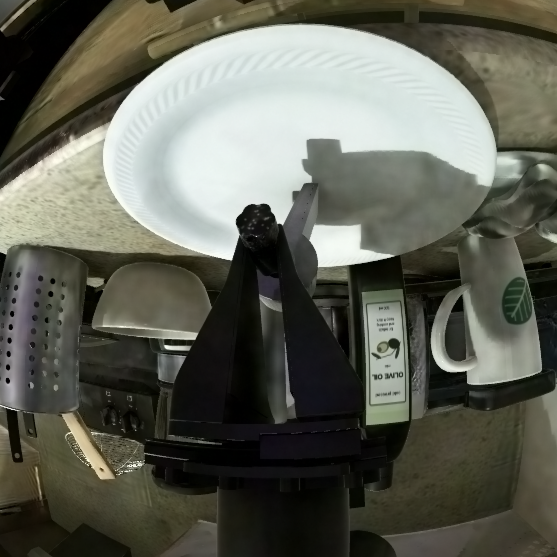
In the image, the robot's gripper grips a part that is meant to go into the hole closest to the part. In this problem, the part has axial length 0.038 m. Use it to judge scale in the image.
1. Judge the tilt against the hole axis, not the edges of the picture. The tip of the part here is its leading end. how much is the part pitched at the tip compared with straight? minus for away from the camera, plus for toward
+6°
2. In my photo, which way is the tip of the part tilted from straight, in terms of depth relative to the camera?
Toward the camera
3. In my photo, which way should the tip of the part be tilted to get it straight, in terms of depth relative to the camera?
Away from the camera
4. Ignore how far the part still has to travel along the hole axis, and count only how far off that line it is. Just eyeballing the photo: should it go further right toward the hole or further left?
It should go further right.
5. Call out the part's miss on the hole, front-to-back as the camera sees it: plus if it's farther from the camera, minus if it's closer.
-2 mm
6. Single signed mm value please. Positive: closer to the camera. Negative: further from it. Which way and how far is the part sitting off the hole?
2
